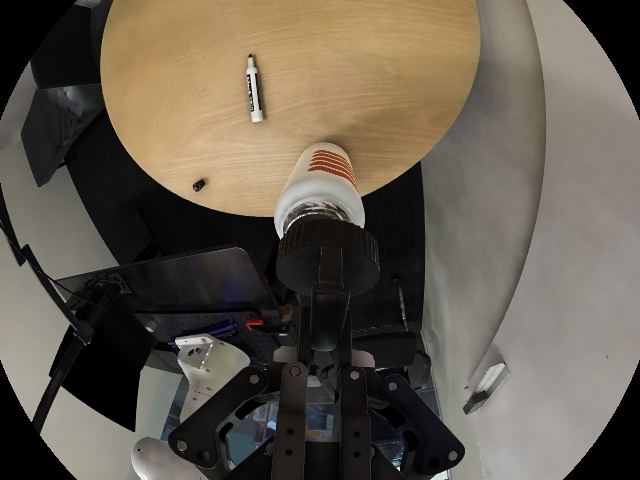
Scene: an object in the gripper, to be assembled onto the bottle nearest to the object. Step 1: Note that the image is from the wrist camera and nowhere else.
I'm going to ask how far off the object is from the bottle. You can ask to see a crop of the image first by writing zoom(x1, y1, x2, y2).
zoom(170, 160, 400, 390)
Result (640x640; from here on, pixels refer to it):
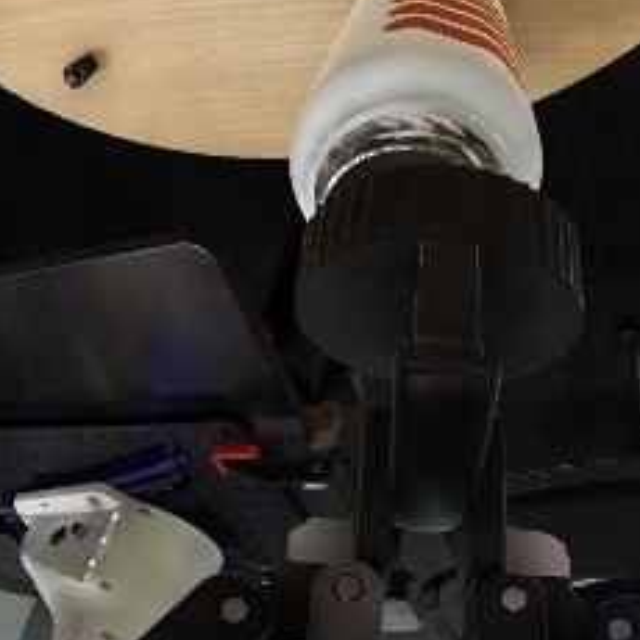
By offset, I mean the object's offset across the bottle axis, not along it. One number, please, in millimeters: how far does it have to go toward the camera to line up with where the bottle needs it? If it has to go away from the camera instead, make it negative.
-14 mm
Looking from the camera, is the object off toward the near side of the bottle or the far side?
Near side
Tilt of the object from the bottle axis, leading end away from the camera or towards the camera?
towards
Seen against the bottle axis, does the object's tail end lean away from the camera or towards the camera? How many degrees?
away, 18°
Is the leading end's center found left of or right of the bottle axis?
right
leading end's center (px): [441, 256]
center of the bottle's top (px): [409, 229]
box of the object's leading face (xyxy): [305, 161, 578, 324]
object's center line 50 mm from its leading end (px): [431, 445]
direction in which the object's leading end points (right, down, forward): [0.06, -0.78, 0.63]
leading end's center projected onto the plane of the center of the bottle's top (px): [442, 190]
